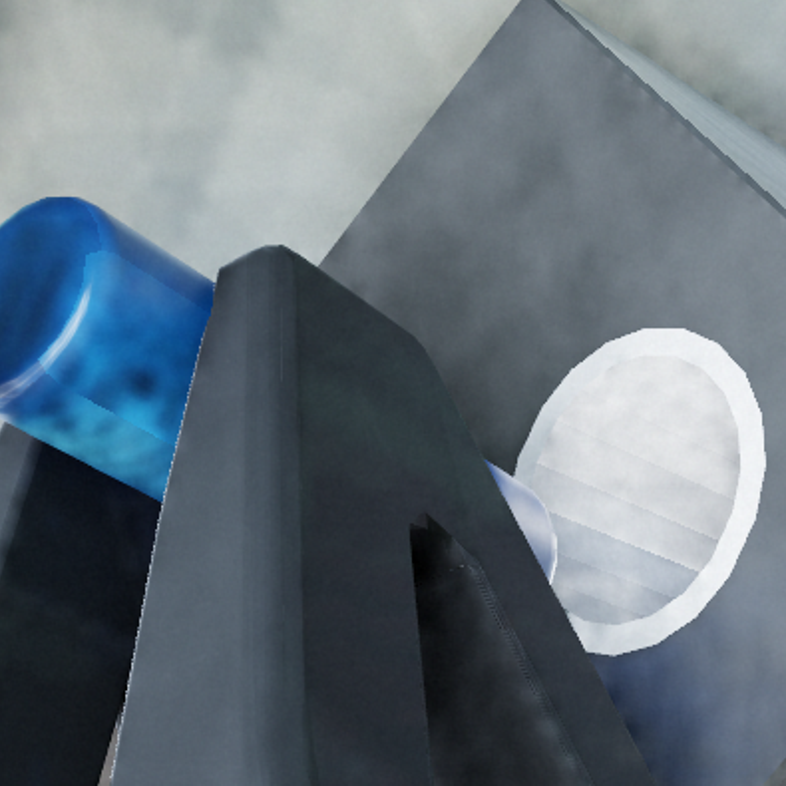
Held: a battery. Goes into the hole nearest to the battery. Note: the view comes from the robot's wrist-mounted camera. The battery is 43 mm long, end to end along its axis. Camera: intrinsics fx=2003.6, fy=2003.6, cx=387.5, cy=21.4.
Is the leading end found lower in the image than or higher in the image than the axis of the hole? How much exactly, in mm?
Lower, 7.6 mm

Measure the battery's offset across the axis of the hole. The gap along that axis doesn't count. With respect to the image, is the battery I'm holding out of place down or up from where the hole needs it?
down

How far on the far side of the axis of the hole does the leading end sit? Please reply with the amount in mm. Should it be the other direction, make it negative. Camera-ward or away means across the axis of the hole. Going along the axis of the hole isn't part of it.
+6.2

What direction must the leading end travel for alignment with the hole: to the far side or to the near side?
Near side

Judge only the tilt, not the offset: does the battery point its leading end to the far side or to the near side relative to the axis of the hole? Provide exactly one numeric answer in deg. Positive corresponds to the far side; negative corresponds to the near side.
+7

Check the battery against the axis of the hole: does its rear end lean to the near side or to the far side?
Near side

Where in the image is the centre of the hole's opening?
(630, 486)

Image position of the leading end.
(492, 570)

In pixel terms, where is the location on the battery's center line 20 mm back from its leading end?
(299, 462)

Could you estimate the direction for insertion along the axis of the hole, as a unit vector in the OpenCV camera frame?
[0.68, 0.40, 0.62]

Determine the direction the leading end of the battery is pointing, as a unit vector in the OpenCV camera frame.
[0.55, 0.48, 0.68]

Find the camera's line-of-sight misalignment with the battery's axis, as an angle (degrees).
36°

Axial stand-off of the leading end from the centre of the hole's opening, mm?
2.0 mm

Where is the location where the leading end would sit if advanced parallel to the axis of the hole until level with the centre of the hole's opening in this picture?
(513, 578)

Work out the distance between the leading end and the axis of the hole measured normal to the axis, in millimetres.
9.8 mm
